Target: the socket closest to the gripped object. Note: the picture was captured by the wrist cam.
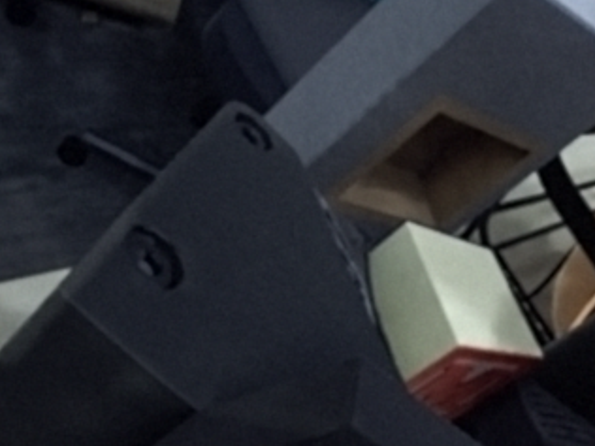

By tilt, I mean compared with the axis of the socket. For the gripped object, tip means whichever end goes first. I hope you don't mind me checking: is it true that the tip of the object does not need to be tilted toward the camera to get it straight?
No
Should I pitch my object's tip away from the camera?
No.
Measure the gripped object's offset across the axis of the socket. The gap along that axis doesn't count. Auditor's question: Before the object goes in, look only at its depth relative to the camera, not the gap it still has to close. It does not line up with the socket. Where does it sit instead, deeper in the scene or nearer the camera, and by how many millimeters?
Deeper in the scene, 5 mm
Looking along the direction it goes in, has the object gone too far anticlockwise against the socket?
No
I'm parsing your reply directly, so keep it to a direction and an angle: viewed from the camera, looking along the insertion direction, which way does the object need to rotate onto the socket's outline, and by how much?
counterclockwise 4°
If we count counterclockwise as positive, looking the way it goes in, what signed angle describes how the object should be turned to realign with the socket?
4°
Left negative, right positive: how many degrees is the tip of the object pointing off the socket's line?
-4°
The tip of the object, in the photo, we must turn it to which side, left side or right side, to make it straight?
right
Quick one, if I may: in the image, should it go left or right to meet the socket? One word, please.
right
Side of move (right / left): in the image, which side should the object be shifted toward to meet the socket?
Right
